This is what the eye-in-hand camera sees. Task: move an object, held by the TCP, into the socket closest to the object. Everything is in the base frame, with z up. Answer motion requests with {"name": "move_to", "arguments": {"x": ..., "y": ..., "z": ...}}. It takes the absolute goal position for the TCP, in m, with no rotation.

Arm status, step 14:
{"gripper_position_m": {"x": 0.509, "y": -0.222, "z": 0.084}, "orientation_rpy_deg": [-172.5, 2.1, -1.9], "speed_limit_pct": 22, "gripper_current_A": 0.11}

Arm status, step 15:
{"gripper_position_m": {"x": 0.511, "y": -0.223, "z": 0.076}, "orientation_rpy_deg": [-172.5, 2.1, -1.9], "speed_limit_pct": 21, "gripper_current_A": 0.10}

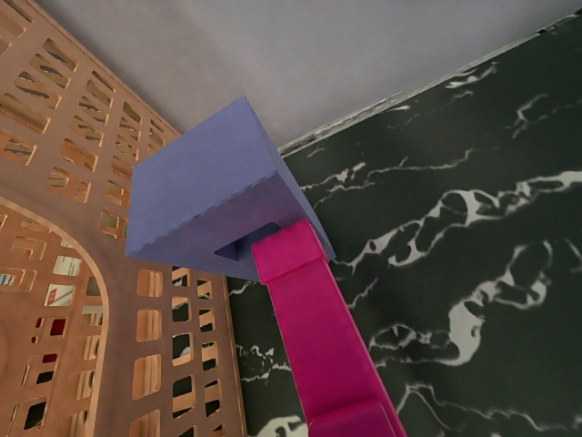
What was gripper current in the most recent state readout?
0.10 A

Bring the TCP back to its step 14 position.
{"name": "move_to", "arguments": {"x": 0.509, "y": -0.222, "z": 0.084}}
